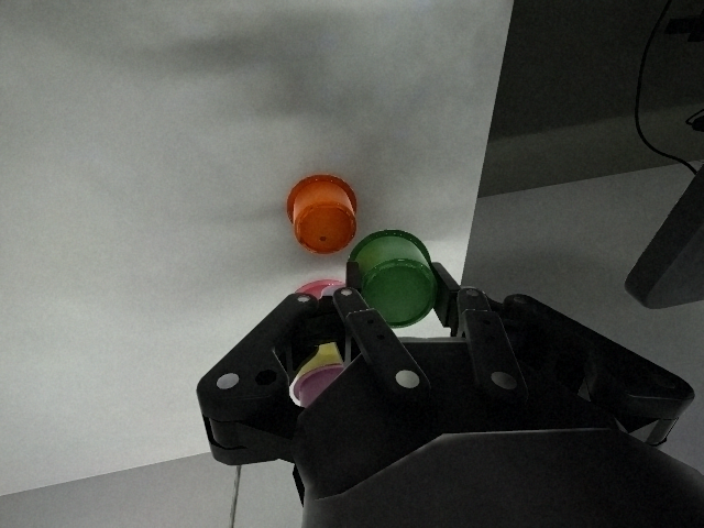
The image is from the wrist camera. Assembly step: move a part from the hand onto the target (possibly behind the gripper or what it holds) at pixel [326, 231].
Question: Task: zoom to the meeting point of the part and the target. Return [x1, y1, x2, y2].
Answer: [240, 90, 480, 330]
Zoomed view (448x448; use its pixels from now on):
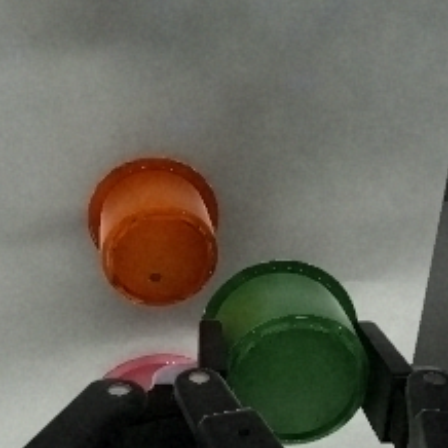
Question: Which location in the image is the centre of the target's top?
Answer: (161, 263)
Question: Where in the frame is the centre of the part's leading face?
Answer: (277, 334)
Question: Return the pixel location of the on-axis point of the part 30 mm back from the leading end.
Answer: (292, 375)
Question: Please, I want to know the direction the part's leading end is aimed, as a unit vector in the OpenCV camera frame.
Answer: [-0.03, -0.39, 0.92]
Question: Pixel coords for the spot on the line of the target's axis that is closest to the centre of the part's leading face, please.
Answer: (166, 298)
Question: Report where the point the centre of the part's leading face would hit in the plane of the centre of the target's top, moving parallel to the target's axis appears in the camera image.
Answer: (264, 300)
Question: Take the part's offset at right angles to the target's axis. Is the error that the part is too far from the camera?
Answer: Yes
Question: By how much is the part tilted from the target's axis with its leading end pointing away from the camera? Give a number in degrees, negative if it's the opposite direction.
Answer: 17.3
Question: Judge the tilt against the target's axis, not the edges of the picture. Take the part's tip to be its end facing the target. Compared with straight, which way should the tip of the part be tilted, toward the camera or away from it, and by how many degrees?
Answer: Toward the camera, 17.3°
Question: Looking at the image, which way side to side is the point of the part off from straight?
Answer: Right
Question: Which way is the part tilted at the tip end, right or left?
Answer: Right
